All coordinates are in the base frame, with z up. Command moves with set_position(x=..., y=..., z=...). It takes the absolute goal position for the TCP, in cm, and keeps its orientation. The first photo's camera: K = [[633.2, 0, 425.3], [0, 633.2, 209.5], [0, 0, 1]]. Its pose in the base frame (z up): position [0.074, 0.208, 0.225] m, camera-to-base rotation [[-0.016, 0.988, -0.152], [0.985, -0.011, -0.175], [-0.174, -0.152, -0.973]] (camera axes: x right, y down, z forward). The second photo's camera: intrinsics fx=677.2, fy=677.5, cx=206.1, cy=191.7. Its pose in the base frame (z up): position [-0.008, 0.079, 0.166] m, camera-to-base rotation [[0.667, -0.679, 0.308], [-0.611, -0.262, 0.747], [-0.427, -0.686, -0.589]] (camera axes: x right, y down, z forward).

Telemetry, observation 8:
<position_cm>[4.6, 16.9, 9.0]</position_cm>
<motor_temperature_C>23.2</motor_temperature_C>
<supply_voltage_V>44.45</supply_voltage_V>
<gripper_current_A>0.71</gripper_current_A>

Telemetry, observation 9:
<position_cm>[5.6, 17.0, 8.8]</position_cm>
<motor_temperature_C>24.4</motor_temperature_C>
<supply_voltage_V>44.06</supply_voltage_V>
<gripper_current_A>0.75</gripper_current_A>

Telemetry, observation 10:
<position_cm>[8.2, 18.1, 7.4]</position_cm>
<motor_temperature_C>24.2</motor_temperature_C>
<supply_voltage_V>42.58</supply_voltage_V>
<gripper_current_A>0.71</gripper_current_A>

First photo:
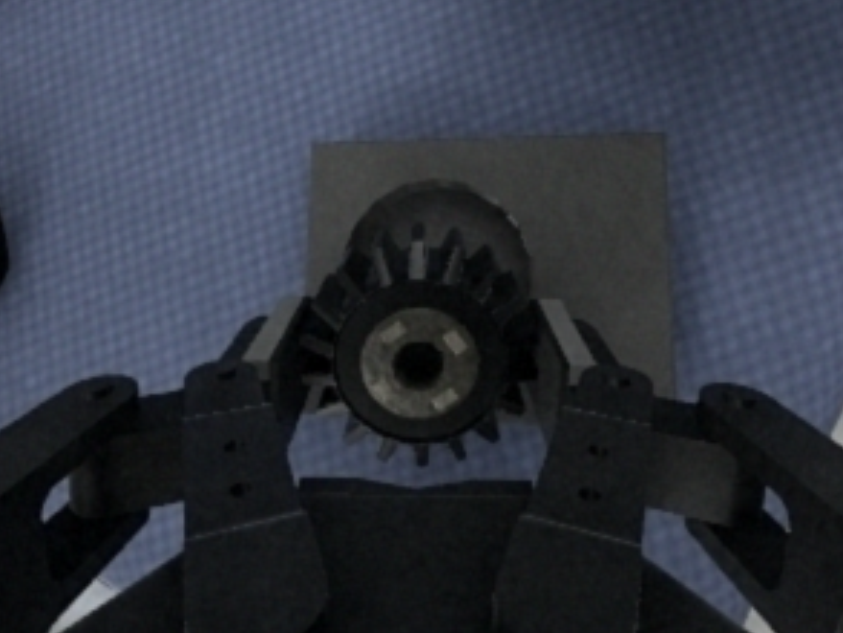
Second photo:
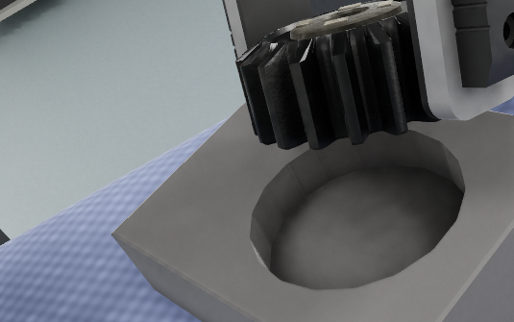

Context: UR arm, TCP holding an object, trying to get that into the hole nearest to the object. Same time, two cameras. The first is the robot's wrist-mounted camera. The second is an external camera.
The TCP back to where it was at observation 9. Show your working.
Now at [8.2, 18.1, 7.4]
Move by [-2.6, -1.1, 1.4]
x: 8.2 - 2.6 = 5.6
y: 18.1 - 1.1 = 17.0
z: 7.4 + 1.4 = 8.8
Answer: set_position(x=5.6, y=17.0, z=8.8)

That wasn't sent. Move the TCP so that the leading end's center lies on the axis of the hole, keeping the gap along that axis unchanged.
set_position(x=6.8, y=18.1, z=7.4)
